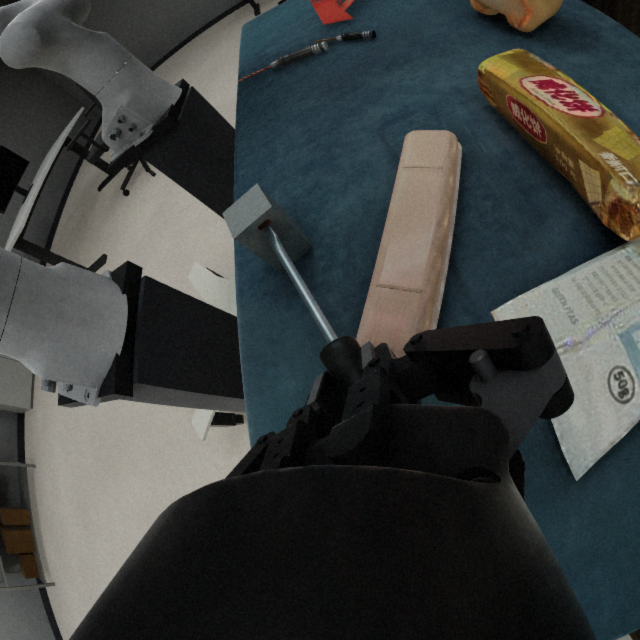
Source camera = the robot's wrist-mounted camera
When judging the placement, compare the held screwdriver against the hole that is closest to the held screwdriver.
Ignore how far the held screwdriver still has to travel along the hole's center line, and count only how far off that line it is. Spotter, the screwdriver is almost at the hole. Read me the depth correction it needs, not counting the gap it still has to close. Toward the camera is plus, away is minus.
+2.5 mm
